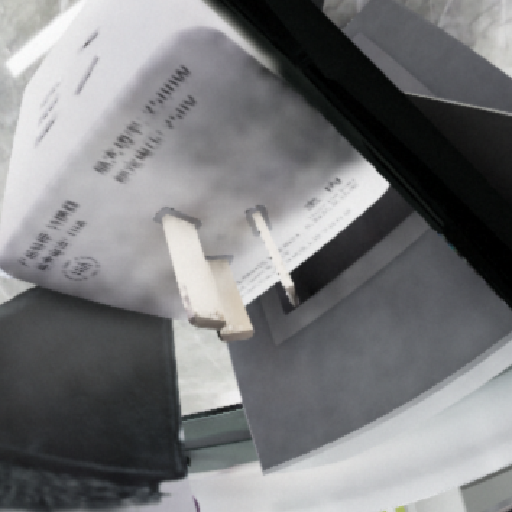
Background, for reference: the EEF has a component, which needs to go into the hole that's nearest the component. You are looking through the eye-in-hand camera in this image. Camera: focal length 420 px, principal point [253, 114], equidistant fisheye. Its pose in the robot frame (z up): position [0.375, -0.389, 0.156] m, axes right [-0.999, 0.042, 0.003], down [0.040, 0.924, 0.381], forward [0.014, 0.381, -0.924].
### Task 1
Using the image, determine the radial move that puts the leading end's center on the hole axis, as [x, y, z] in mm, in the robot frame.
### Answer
[-8.6, -9.3, -0.8]
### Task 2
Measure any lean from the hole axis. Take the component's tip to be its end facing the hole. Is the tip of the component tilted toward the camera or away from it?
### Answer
away
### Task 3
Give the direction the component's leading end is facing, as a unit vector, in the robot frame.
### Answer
[-0.62, 0.67, -0.40]
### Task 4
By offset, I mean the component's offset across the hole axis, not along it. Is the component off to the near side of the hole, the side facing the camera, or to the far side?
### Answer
far
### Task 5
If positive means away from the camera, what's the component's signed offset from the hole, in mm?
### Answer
+5 mm
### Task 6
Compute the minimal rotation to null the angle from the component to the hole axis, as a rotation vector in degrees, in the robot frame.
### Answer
[3, 5, 3]
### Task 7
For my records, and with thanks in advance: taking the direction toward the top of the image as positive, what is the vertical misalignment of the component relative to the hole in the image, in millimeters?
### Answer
-12 mm
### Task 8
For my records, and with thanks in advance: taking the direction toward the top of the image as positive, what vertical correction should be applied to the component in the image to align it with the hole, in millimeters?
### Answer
+12 mm
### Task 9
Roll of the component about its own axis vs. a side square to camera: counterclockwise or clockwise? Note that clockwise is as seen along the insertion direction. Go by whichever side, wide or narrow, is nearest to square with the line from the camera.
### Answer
clockwise
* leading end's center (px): [259, 180]
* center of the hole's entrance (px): [326, 171]
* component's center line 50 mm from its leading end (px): [105, 95]
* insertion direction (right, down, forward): [0.71, 0.47, 0.53]
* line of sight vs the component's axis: 46.2°
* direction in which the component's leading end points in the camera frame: [0.65, 0.44, 0.62]
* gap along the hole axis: 16 mm
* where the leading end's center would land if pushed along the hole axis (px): [297, 201]
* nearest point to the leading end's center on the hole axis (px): [290, 148]
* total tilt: 6.6°
